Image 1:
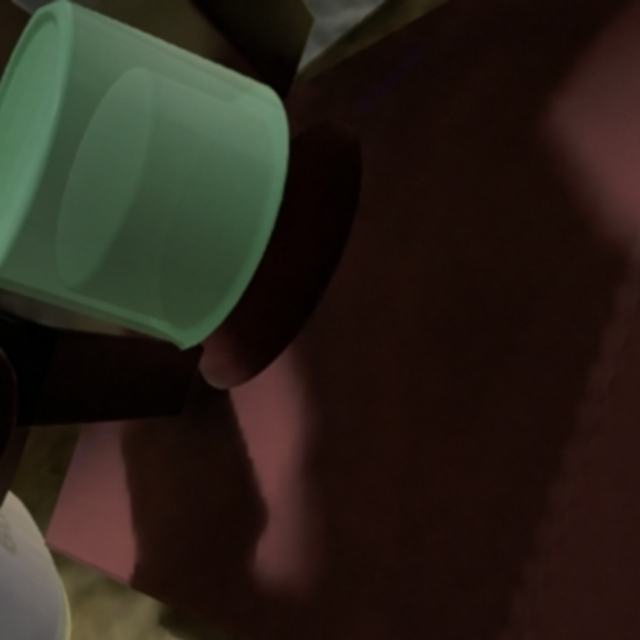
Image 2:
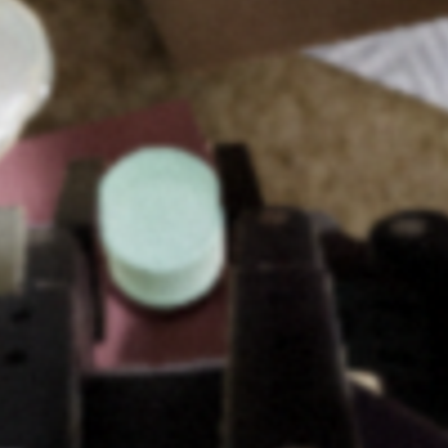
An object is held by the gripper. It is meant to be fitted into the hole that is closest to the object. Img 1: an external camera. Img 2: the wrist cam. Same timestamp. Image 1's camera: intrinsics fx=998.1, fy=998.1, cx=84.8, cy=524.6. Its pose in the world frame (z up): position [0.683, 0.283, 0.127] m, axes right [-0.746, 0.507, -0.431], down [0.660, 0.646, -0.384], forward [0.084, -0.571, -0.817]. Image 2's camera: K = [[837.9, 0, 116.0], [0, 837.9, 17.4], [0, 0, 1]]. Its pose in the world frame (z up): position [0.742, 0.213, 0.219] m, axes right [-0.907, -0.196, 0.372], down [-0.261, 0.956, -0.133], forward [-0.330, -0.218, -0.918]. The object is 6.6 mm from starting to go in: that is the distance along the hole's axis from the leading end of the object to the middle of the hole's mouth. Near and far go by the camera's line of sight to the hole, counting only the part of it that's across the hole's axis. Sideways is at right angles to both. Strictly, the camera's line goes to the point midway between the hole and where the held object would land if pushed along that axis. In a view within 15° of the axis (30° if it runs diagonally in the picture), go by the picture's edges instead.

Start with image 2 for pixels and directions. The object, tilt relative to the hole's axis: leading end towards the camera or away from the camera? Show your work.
Leading end at [164, 247]
20 mm back along its center line: [158, 206]
If it were straight, that would be at [167, 201]
The difference has a component of 5.9 px towards the camera
At about 4.82 px/mm, that's 5.9 / 4.82 = 1.2 mm
Its rear end leans asin(1.2 / 20) = 3° that way, so its leading end points away from the camera
So: Away
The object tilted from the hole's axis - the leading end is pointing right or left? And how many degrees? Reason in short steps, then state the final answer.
Leading end at [164, 247]
20 mm back along its center line: [158, 206]
If it were straight, that would be at [167, 201]
The difference has a component of 7.9 px left
At about 5.34 px/mm, that's 7.9 / 5.34 = 1.5 mm
Its rear end leans asin(1.5 / 20) = 4° that way, so its leading end points right
So: Right, 4 degrees
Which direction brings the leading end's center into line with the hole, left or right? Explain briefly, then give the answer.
Leading end at [164, 247], hole at [161, 260]
Gap along the axis ≈ 6.6 mm
Pushed straight in, it lands at [164, 261]
Its miss has a component of 3.1 px right
Scale that way ≈ 4.72 px/mm
Offset = 3.1 / 4.72 = 0.7 mm
So: Left
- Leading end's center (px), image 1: [214, 222]
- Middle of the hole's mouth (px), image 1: [269, 257]
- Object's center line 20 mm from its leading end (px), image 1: [11, 148]
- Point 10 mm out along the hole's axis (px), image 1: [179, 214]
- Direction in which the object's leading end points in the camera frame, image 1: [0.91, 0.20, 0.37]
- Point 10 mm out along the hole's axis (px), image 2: [162, 239]
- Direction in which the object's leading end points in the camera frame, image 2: [0.10, 0.60, 0.79]
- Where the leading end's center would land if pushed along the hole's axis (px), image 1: [273, 251]
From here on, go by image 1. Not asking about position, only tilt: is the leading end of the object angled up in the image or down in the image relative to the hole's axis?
Up
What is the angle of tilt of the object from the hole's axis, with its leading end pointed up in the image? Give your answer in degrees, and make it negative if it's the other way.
4
